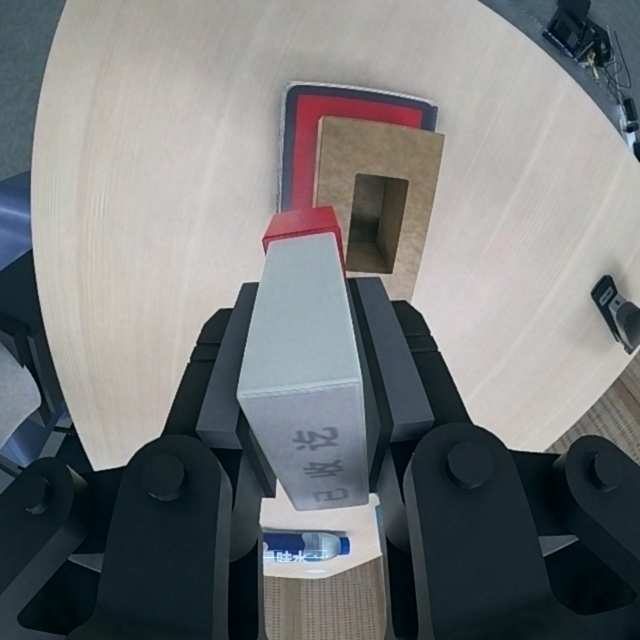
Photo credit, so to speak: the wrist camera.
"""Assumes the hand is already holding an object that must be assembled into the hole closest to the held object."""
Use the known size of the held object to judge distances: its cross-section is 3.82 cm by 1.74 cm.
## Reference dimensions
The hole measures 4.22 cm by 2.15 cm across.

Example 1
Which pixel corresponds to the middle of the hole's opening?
[375, 226]

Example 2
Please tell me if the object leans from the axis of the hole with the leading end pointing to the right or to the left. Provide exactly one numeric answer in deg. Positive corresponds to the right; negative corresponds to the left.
-1

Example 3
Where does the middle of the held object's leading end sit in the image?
[312, 270]

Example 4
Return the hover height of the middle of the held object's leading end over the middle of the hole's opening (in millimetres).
34.8

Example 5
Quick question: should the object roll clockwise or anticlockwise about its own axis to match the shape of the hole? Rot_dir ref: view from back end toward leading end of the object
Clockwise

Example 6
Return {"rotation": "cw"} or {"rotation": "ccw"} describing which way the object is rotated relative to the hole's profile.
{"rotation": "ccw"}

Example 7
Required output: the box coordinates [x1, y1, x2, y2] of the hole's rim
[344, 172, 409, 274]

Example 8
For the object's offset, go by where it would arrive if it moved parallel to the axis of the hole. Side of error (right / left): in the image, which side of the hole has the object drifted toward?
Left

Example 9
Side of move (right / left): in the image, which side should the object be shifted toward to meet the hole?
Right

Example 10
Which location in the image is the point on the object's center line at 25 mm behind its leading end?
[313, 313]

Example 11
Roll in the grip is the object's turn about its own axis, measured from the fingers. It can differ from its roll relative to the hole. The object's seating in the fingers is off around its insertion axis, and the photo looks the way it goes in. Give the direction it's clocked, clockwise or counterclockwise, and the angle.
counterclockwise, 6°

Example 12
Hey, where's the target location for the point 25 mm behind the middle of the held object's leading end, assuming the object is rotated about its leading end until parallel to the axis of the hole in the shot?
[313, 315]

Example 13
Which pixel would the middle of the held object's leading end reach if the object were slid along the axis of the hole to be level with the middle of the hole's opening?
[311, 233]

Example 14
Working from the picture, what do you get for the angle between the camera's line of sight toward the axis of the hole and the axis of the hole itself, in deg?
21

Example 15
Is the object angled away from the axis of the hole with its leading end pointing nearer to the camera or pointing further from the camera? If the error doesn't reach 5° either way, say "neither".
neither

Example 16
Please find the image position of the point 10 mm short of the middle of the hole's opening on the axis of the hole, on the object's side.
[381, 234]

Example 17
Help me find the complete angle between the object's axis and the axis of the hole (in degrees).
1
